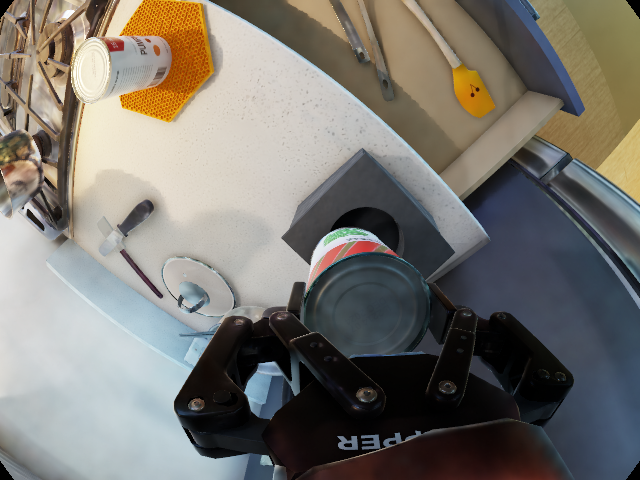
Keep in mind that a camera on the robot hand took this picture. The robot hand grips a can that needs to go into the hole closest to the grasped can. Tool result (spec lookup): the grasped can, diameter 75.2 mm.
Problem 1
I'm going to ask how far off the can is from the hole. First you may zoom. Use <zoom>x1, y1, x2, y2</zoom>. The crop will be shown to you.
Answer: <zoom>240, 160, 490, 410</zoom>
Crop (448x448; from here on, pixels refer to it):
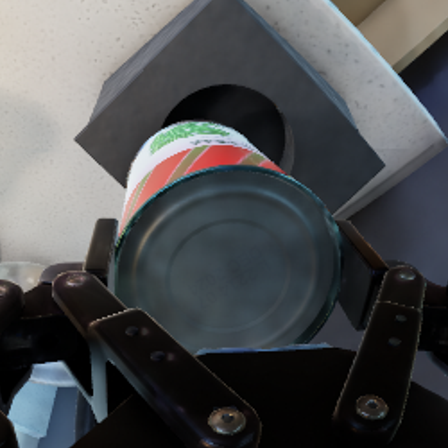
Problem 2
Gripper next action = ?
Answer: Swing the can's back end 6° left and 4° to the far side, pivoting on its leading end. Shift the can 18 mm right and 11 mm to the near side. Then push it straight in.
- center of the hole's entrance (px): [226, 153]
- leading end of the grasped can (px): [197, 190]
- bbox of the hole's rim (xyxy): [156, 84, 294, 218]
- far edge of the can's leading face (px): [203, 254]
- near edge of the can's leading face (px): [189, 119]
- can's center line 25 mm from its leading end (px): [201, 203]
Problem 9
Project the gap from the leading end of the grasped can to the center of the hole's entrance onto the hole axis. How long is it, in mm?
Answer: Can't tell exactly at this size: about 0 to 29 mm. A closer look would help.
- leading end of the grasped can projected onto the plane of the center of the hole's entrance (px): [197, 174]
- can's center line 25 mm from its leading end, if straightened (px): [196, 207]
